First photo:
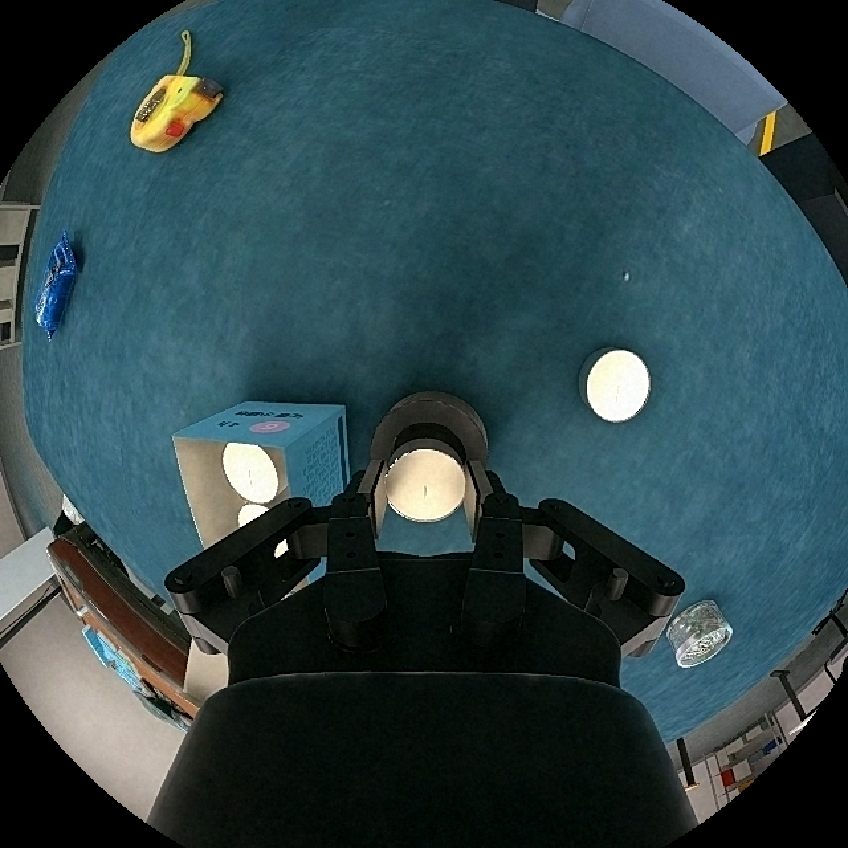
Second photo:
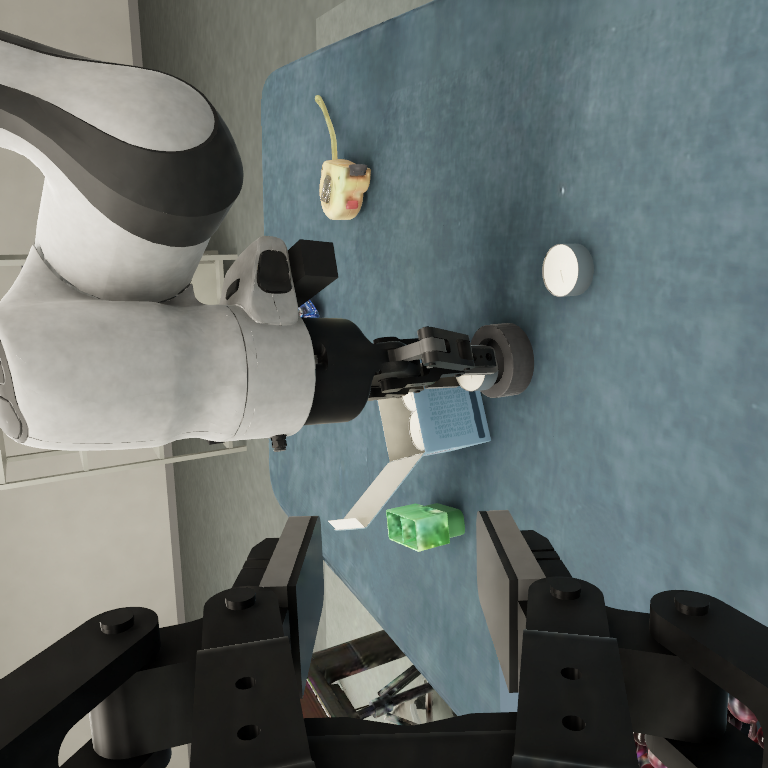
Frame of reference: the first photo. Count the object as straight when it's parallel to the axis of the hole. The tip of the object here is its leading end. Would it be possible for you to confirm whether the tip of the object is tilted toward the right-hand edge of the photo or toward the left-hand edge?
It is tilted toward the left-hand edge.
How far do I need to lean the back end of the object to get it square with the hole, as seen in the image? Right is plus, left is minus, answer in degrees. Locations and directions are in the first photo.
-8°
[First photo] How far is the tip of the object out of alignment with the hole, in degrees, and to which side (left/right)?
8 degrees, left
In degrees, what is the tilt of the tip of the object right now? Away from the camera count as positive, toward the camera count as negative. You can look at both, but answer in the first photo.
+3°
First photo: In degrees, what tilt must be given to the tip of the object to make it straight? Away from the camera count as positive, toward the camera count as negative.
-3°
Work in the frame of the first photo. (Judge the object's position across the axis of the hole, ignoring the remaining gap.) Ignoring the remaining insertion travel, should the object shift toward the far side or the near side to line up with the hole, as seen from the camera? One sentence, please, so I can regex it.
It should shift toward the near side.
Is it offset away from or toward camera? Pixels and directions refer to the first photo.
Away
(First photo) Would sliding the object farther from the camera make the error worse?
Yes
